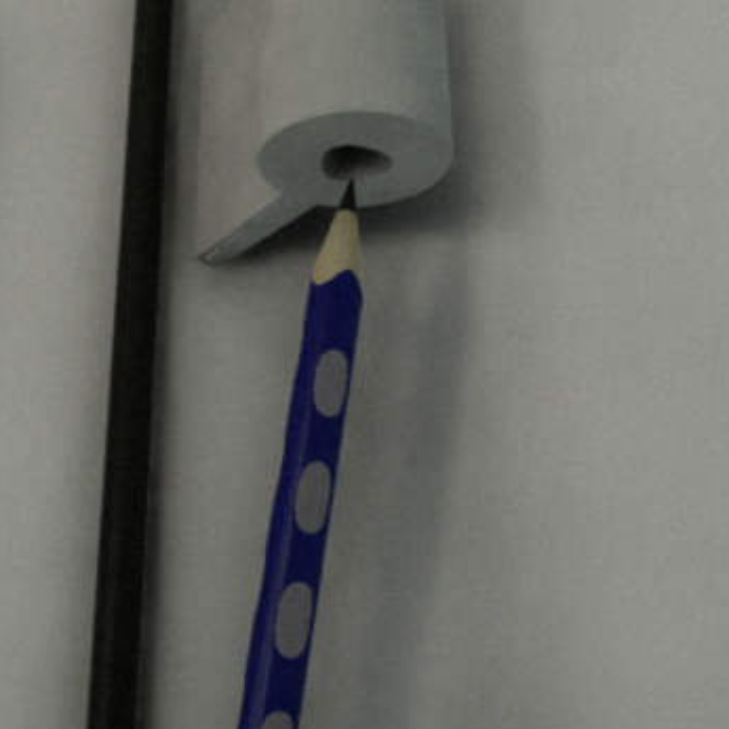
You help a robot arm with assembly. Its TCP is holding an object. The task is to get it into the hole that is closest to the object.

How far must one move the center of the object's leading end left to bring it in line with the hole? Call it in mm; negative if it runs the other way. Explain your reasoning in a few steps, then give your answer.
Leading end at [352, 180], hole at [354, 163]
Gap along the axis ≈ 2.6 mm
Pushed straight in, it lands at [351, 162]
Its miss has a component of 2.4 px left
Scale that way ≈ 7.53 px/mm
Offset = 2.4 / 7.53 = 0.3 mm
=> -0.3
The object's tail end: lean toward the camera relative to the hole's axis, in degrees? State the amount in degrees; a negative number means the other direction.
-4
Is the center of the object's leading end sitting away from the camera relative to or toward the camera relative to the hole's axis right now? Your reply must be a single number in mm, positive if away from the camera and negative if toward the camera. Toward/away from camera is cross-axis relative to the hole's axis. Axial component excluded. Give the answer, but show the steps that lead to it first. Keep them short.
Leading end at [352, 180], hole at [354, 163]
Gap along the axis ≈ 2.6 mm
Pushed straight in, it lands at [351, 162]
Its miss has a component of 1.2 px toward the camera
Scale that way ≈ 3.7 px/mm
Offset = 1.2 / 3.7 = 0.3 mm
=> -0.3
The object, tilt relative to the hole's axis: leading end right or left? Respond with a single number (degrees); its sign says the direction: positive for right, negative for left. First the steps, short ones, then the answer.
Leading end at [352, 180]
50 mm back along its center line: [290, 568]
If it were straight, that would be at [362, 572]
The difference has a component of 73.5 px left
At about 8.66 px/mm, that's 73.5 / 8.66 = 8.5 mm
Its tail end leans asin(8.5 / 50) = 10° that way, so its leading end points right
=> 10
